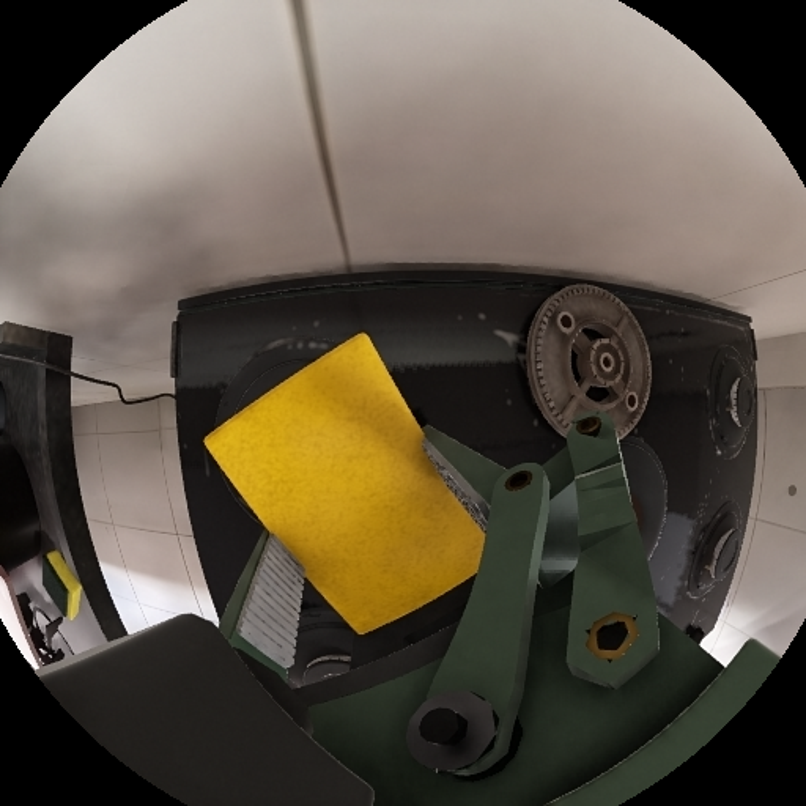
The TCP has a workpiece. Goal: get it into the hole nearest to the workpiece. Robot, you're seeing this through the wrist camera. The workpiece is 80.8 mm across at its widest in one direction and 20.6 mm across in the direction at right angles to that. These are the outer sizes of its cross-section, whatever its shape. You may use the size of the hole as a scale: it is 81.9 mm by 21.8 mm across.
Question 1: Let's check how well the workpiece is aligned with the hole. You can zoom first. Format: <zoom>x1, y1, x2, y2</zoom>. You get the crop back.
<zoom>150, 290, 580, 720</zoom>
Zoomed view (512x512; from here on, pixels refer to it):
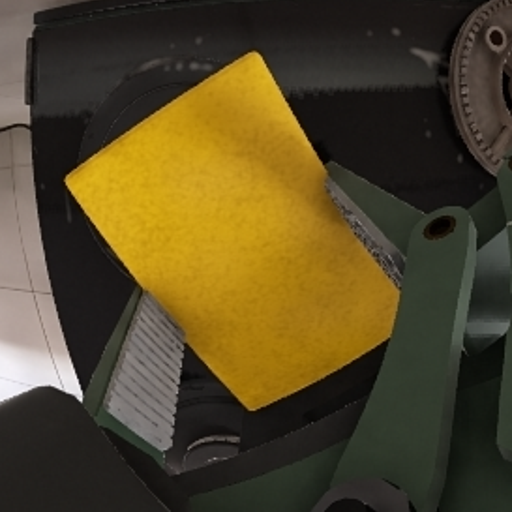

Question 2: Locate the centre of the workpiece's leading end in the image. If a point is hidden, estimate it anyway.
[329, 359]

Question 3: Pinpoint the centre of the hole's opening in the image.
[382, 386]

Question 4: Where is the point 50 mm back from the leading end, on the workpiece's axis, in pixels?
[262, 273]

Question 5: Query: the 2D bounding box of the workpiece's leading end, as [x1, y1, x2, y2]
[250, 297, 420, 414]

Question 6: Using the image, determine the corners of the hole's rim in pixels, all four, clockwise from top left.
[301, 414], [451, 322], [473, 343], [305, 445]

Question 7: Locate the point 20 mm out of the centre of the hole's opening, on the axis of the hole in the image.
[360, 358]

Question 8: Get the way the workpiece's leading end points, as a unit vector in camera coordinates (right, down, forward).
[0.52, 0.85, 0.12]

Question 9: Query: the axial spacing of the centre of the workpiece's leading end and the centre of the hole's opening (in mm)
24.8 mm

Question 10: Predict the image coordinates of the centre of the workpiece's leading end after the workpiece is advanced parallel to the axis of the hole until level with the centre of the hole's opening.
[358, 392]

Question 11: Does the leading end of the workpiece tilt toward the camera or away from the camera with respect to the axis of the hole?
away

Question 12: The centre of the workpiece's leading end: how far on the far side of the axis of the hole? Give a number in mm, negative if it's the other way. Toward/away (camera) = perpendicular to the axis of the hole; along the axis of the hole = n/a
6.8

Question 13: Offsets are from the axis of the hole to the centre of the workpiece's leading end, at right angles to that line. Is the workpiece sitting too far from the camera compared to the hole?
Yes

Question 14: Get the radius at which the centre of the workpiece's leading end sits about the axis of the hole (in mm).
12.0 mm
